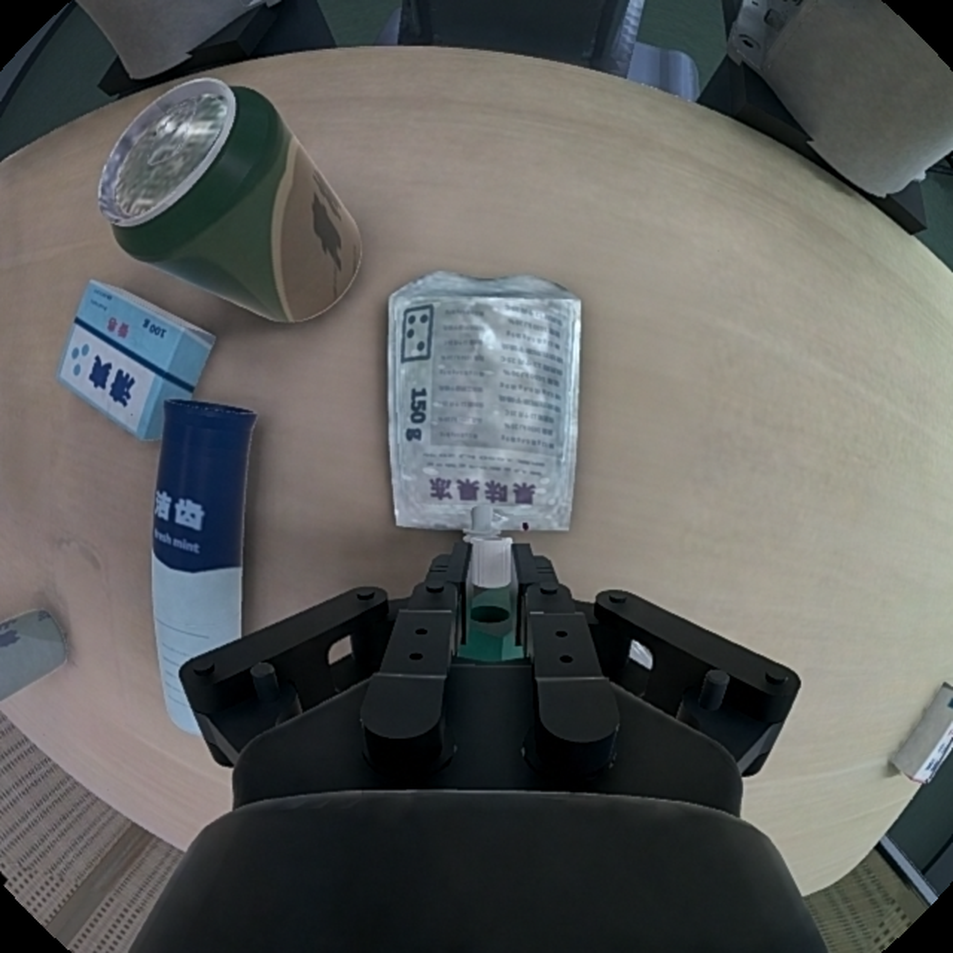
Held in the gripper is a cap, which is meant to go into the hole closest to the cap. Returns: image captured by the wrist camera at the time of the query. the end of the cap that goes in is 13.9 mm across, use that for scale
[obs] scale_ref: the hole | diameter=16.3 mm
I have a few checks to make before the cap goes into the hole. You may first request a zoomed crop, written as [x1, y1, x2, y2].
[410, 520, 570, 680]
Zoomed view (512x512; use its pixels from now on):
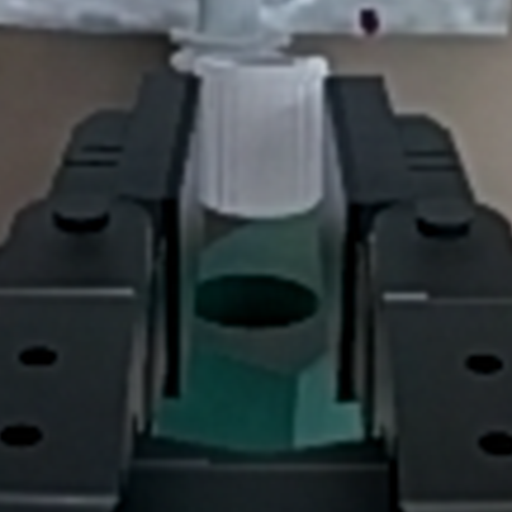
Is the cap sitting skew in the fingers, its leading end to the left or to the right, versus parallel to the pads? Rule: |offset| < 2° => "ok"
ok
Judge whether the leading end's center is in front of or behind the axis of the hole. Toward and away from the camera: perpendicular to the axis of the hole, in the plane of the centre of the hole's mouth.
in front
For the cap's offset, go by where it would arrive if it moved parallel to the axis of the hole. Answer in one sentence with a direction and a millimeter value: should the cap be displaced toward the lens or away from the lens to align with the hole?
It should be displaced 3.5 mm away from the lens.
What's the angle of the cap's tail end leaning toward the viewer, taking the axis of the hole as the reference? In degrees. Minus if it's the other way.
-10
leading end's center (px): (259, 207)
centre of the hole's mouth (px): (252, 300)
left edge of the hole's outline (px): (183, 297)
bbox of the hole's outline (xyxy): [183, 273, 321, 329]
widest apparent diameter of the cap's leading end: 122 px
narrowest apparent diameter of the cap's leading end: 23 px
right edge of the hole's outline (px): (321, 302)
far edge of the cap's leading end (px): (259, 196)
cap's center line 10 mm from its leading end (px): (260, 121)
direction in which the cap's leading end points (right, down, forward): [-0.01, 1.00, -0.06]
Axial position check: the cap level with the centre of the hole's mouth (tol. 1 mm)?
no
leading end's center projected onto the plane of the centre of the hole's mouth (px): (254, 312)
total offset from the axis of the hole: 3.6 mm
